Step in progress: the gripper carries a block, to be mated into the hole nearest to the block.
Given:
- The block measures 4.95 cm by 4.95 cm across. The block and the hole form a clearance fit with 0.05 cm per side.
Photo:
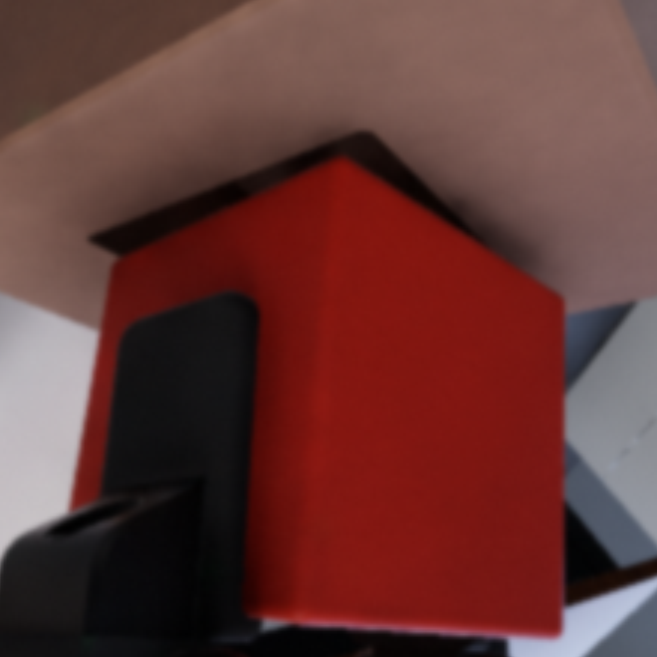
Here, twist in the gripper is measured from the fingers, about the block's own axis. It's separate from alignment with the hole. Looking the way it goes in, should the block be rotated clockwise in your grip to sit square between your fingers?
Yes
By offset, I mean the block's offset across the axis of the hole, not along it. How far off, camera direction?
4 mm too close to the camera.
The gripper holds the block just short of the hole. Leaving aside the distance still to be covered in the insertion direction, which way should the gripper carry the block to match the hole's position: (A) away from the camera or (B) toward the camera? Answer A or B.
A
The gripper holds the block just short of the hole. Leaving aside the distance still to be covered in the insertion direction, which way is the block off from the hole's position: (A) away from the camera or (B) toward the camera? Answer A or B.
B
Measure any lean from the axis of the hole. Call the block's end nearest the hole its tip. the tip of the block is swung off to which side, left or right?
right
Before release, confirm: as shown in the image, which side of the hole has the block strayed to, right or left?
Right
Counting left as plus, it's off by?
-3 mm
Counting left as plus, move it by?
3 mm
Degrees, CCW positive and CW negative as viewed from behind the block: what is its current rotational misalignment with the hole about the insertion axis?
10°
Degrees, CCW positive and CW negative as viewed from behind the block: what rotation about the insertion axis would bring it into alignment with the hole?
-10°
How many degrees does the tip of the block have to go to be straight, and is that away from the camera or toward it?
2°, away from the camera
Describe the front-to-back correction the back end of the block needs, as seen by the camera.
Leaning toward the camera
